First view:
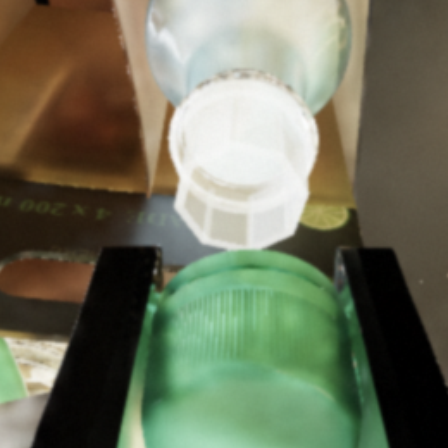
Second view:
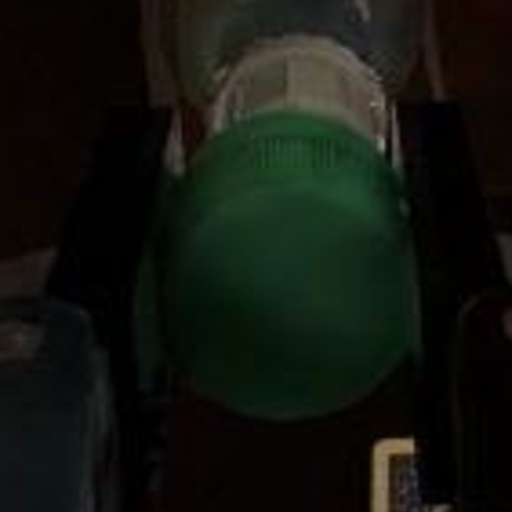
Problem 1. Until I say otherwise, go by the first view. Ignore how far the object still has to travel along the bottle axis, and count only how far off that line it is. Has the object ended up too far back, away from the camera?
Yes

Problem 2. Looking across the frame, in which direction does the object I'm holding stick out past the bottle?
To the right.
